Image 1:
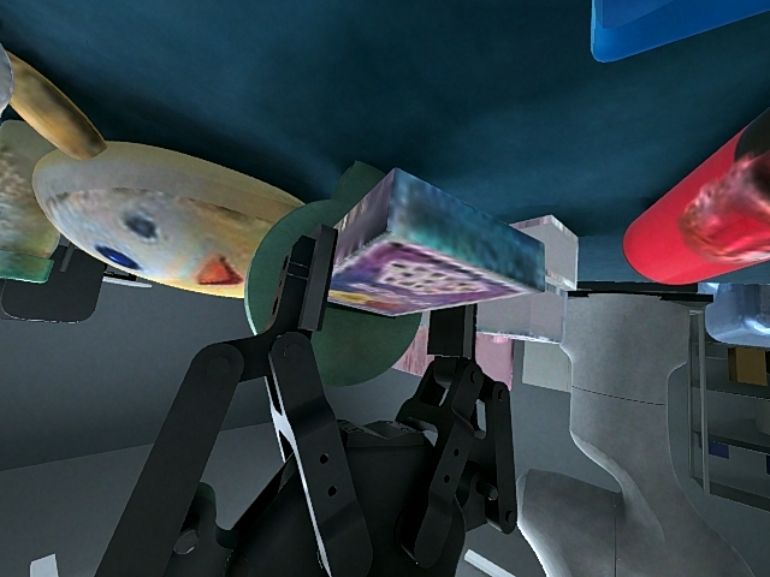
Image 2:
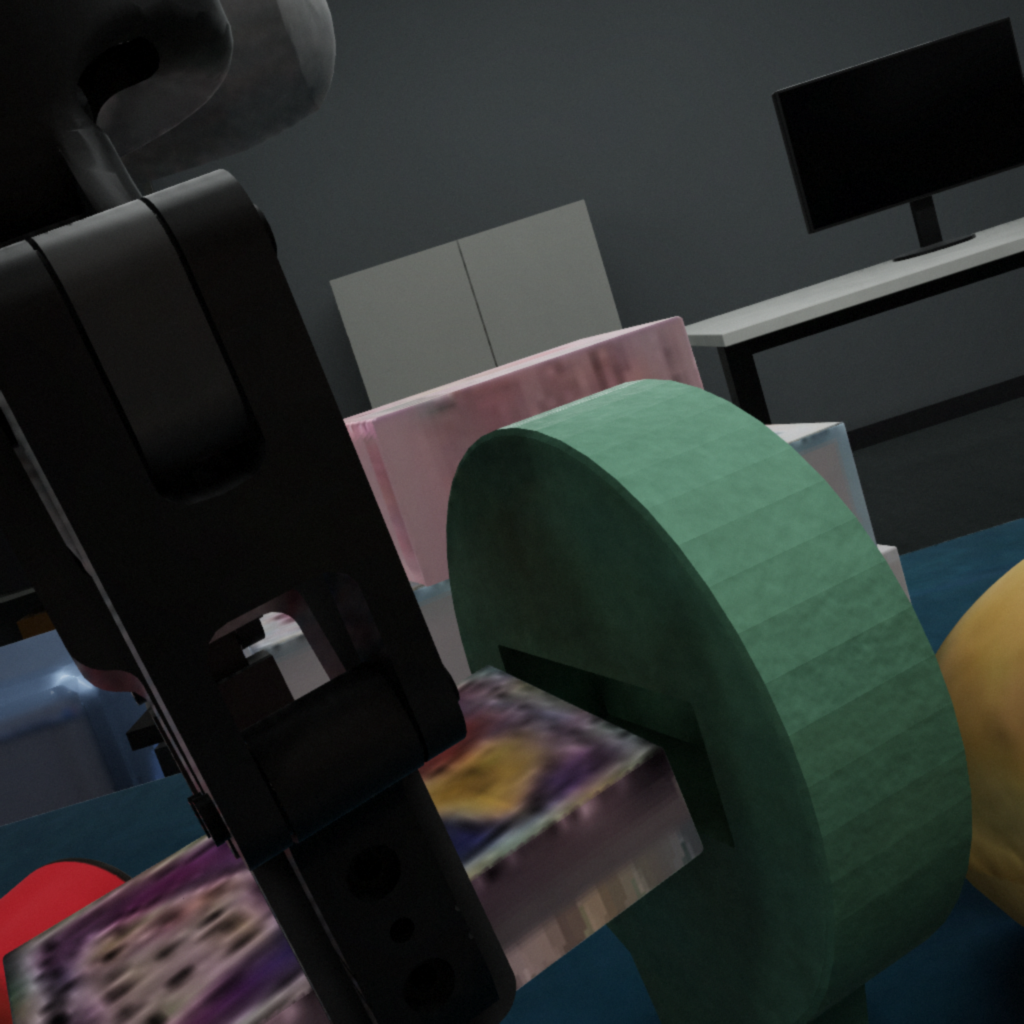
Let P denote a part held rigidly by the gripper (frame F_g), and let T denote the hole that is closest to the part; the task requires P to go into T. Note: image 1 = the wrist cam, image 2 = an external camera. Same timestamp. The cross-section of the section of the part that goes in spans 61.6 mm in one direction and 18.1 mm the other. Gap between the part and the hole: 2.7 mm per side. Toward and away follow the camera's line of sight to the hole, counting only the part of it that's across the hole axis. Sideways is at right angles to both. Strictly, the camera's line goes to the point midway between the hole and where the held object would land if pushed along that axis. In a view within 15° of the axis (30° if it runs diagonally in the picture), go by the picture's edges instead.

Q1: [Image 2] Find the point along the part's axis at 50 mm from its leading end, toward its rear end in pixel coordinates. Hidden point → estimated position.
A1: [325, 913]
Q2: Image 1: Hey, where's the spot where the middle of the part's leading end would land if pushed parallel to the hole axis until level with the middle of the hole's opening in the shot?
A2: [346, 291]
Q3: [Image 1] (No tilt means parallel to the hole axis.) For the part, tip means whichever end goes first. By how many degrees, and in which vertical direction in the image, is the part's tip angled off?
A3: 6° down
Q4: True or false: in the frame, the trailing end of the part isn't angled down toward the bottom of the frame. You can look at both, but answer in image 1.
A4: True
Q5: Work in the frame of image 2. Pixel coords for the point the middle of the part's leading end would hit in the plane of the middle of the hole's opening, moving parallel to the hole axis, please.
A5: [605, 731]
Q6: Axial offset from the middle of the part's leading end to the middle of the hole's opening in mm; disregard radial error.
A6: 4.0 mm
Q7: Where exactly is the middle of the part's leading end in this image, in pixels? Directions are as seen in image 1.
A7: [349, 290]
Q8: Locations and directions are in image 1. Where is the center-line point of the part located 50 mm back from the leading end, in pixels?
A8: [398, 271]
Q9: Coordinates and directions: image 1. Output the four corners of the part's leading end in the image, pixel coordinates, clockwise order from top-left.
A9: [299, 260], [395, 288], [392, 316], [292, 293]
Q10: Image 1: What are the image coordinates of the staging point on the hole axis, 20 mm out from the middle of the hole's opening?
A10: [365, 289]
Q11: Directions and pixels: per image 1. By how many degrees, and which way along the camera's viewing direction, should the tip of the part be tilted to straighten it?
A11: 3° away from the camera
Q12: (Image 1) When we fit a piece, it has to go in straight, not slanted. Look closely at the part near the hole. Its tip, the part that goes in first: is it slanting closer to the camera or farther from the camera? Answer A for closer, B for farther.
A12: A
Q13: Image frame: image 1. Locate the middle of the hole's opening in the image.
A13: [350, 291]
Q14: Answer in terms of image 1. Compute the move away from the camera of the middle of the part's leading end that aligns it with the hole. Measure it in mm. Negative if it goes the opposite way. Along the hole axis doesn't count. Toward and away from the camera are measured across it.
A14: 2.6
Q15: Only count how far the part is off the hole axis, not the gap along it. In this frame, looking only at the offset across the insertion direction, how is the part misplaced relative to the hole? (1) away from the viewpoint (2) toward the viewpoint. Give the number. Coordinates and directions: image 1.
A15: 2
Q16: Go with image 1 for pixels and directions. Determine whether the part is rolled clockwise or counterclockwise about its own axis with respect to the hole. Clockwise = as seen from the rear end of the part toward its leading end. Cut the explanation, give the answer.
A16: clockwise
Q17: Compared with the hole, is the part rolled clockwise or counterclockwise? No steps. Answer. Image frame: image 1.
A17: clockwise
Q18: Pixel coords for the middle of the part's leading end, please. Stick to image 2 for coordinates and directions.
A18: [586, 741]
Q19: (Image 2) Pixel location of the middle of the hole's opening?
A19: [598, 731]
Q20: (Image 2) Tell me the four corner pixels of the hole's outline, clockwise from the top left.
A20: [496, 644], [691, 702], [736, 849], [532, 752]
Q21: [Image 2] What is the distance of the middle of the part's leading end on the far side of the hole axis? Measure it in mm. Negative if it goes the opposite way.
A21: -2.5
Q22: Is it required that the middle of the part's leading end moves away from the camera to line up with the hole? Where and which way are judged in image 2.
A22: yes
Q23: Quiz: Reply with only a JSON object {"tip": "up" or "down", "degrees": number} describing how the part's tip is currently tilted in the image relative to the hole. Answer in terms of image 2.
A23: {"tip": "up", "degrees": 6}
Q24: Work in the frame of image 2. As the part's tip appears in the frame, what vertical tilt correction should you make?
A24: Tip tilted down
